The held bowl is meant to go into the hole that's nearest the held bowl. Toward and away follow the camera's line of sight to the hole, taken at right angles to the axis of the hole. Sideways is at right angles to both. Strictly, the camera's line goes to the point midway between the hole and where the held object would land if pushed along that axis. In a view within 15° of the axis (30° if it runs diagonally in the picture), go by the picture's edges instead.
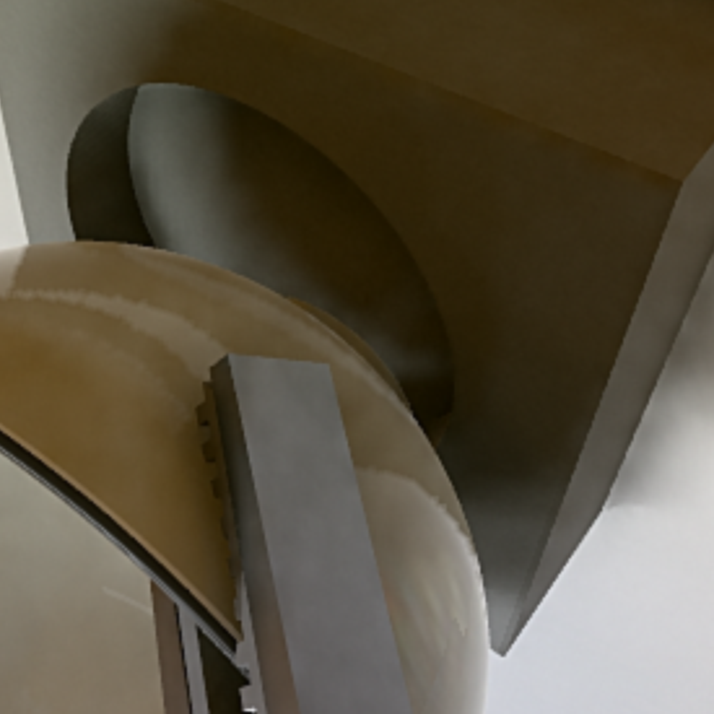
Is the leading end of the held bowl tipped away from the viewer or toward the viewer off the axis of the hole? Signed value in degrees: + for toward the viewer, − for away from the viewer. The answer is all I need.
0
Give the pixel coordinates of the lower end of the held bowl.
[310, 391]
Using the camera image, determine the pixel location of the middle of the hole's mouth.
[242, 301]
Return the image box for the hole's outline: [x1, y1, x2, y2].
[66, 85, 452, 481]
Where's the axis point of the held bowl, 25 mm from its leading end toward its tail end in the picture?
[219, 491]
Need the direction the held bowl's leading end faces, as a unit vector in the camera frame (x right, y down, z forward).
[0.62, -0.62, 0.49]
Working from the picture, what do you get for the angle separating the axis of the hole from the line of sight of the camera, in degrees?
56 degrees
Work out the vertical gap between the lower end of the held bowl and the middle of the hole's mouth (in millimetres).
3 mm
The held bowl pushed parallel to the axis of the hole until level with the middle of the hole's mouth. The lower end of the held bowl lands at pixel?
[319, 381]
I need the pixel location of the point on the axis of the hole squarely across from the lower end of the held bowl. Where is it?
[233, 311]
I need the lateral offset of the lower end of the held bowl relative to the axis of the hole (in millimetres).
18 mm
